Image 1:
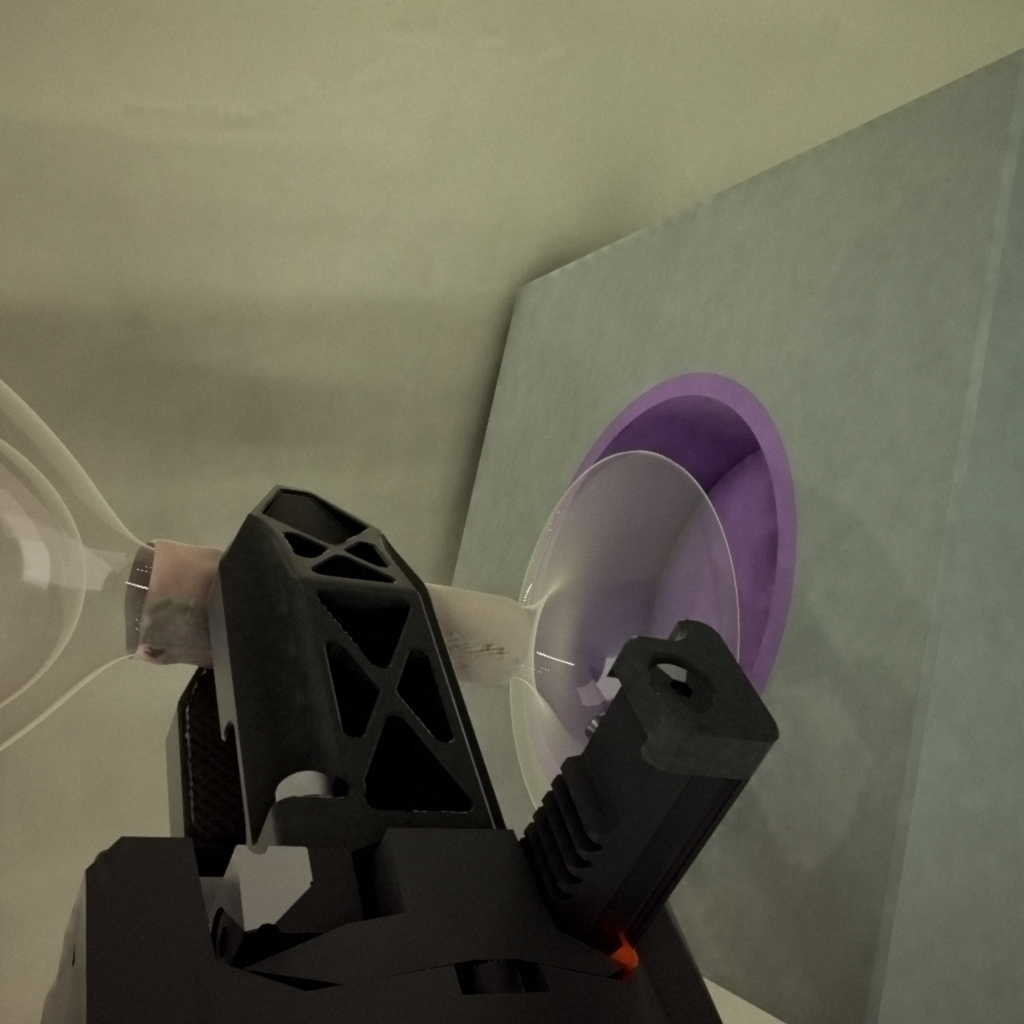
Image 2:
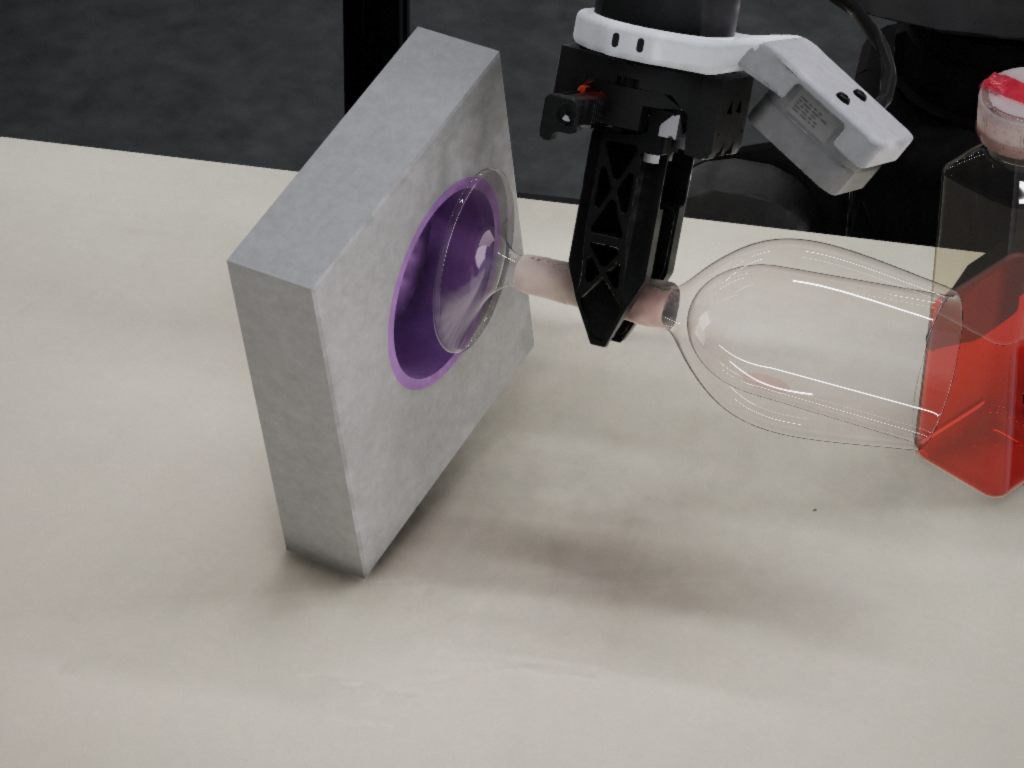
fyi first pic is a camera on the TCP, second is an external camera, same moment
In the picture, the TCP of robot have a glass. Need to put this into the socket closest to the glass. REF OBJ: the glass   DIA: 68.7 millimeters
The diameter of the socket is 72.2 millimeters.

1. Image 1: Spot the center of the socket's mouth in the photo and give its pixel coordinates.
[638, 593]

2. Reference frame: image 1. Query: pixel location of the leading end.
[613, 652]

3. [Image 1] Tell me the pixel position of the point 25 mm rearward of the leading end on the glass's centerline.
[479, 638]

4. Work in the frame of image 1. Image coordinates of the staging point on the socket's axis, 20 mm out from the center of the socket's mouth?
[539, 566]

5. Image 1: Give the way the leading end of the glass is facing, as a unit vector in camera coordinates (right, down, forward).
[0.89, 0.15, 0.43]

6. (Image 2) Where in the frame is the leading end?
[471, 260]

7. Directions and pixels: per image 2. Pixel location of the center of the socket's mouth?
[445, 283]

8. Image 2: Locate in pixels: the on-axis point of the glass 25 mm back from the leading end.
[534, 275]

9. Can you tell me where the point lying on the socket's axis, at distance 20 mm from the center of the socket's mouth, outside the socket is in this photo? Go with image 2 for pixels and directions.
[493, 299]

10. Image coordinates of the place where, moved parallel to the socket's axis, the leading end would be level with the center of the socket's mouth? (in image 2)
[459, 256]

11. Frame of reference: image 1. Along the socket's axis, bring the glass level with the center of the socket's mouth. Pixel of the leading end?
[636, 658]

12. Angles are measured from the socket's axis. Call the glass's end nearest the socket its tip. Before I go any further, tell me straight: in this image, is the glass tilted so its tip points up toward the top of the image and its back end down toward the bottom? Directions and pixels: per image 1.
Yes

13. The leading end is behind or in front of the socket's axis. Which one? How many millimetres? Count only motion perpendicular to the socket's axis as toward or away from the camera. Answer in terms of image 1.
4.6 mm in front

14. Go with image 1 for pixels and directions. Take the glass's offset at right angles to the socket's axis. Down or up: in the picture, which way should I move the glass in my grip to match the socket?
up

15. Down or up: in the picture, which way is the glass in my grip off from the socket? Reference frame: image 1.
down

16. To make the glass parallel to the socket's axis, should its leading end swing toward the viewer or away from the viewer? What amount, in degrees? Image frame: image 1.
1 degree toward

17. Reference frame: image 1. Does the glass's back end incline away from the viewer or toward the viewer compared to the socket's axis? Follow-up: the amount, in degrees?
1 degree toward
